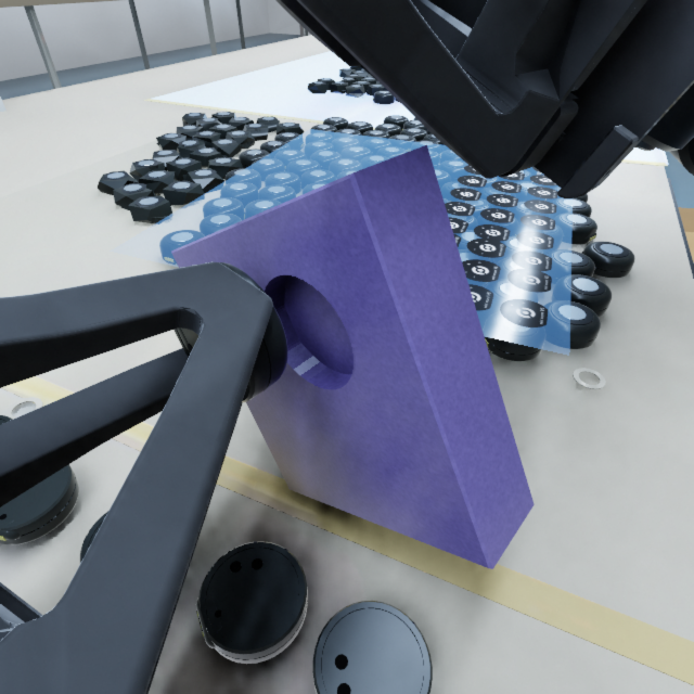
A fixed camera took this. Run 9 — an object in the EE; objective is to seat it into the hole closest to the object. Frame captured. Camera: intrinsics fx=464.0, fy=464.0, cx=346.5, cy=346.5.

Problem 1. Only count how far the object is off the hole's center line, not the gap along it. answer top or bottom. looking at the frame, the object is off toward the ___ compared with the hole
top
